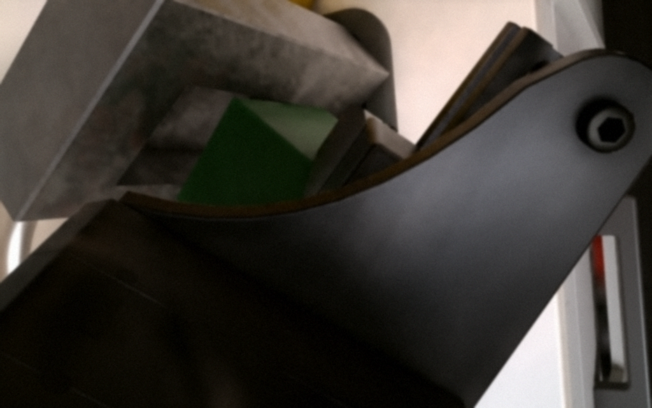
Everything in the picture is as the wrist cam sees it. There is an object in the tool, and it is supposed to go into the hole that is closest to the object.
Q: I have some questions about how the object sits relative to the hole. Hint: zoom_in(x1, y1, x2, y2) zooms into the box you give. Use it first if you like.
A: zoom_in(20, 0, 420, 400)
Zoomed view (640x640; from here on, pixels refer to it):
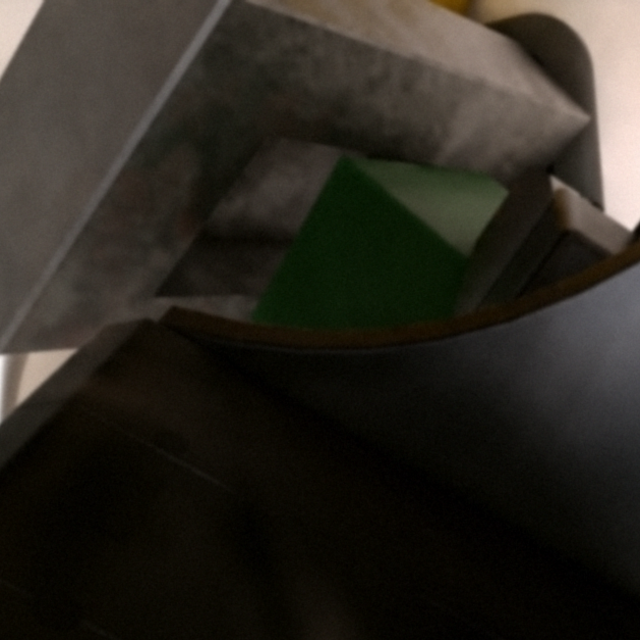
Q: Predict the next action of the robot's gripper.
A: Swing the object's rear end 9 degrees left, pivoting on its leading end. Move the object 6.3 mm left and 3.0 mm away from the camera. Then push it straight in.
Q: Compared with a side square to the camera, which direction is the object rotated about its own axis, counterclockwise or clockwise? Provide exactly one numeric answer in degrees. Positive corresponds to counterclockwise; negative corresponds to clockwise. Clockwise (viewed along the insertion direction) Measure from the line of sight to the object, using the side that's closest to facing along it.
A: 21
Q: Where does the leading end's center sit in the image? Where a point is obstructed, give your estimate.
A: (376, 237)
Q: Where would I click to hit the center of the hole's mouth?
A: (312, 226)
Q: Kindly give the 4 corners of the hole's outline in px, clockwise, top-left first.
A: (268, 135), (446, 167), (343, 291), (151, 297)
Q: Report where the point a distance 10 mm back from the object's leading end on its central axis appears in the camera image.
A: (425, 280)
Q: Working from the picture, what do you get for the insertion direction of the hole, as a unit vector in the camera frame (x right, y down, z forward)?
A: [-0.61, -0.74, 0.29]
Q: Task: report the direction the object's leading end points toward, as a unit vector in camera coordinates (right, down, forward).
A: [-0.73, -0.62, 0.30]
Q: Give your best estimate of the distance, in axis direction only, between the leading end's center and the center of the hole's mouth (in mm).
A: 9.3 mm
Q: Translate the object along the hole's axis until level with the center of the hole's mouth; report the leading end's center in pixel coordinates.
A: (339, 192)
